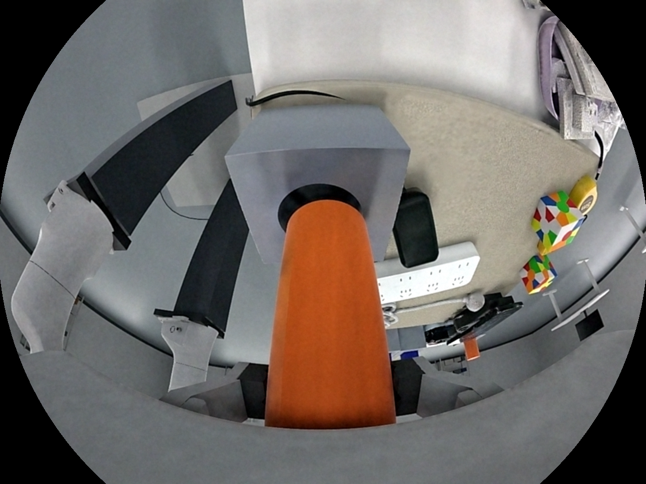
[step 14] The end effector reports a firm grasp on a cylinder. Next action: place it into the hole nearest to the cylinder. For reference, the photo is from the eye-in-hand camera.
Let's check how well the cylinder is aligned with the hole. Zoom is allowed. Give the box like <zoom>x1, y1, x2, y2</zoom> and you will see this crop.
<zoom>170, 114, 540, 484</zoom>
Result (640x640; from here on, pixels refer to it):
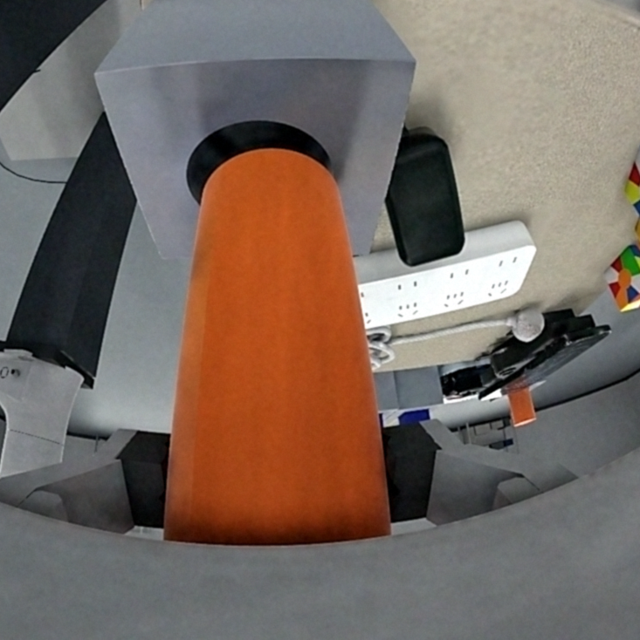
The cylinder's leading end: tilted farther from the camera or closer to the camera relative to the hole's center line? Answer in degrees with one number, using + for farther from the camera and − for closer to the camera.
4
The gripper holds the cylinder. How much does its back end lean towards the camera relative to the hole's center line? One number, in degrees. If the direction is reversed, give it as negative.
4
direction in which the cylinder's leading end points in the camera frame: [0.00, -0.71, 0.70]
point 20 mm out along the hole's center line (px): (259, 226)
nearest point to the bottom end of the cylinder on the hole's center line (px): (259, 194)
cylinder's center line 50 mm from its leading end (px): (274, 341)
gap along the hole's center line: 6.7 mm
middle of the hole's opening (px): (259, 180)
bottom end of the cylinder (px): (271, 203)
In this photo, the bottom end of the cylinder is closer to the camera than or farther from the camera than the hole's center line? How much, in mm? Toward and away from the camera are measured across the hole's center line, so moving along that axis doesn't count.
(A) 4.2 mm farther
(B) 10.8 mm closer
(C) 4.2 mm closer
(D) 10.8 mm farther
A
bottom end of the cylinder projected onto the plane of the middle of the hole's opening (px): (270, 189)
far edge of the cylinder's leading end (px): (271, 248)
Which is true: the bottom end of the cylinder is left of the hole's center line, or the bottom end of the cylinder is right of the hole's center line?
right
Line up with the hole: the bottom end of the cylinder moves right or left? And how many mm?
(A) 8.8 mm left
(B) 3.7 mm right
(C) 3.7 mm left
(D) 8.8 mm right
C
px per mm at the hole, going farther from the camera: 2.2
